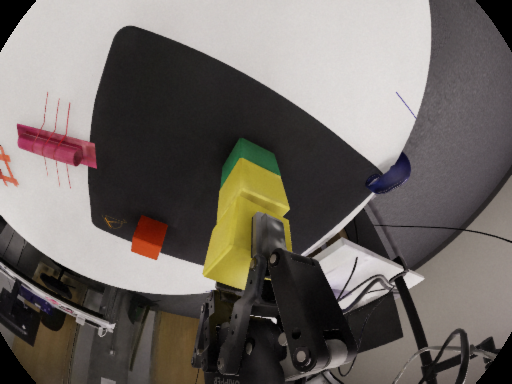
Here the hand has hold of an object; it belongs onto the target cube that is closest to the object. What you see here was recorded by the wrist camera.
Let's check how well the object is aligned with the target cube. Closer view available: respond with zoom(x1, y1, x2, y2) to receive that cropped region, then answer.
zoom(170, 140, 340, 310)
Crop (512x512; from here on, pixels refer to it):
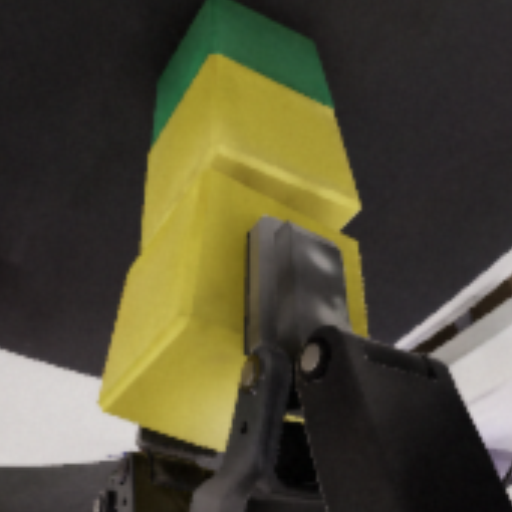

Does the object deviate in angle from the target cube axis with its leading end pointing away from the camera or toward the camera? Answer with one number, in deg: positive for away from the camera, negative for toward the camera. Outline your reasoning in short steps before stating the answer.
Leading end at [240, 255]
30 mm back along its center line: [233, 340]
If it were straight, that would be at [246, 344]
The difference has a component of 3.8 px toward the camera
At about 2.06 px/mm, that's 3.8 / 2.06 = 1.8 mm
Its back end leans asin(1.8 / 30) = 3° that way, so its leading end points away from the camera
Answer: 3

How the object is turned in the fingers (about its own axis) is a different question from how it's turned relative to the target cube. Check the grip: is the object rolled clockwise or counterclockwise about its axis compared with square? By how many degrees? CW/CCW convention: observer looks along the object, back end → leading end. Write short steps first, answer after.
Across its leading end, its midline runs from [164, 220] to [308, 287]
Square in the fingers, that would run from [164, 220] to [309, 286]
So it's rolled about 0°
Answer: 0 deg

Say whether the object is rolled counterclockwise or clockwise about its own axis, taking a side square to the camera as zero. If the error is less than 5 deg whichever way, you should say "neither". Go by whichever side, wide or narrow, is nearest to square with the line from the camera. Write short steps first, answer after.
Across its leading end, its midline runs from [164, 220] to [308, 287]
Square to the camera, that would run from [156, 248] to [324, 262]
So it's rolled about 28° clockwise
Answer: clockwise

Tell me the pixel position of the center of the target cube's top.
[248, 235]

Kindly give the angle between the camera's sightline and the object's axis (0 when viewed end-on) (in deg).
47

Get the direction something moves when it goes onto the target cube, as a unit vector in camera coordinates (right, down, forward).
[-0.07, -0.65, 0.76]

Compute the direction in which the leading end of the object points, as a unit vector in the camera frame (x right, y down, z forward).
[0.03, -0.60, 0.80]

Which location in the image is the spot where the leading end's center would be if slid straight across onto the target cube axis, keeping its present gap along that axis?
[249, 250]

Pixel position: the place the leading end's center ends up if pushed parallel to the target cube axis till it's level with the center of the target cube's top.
[239, 241]
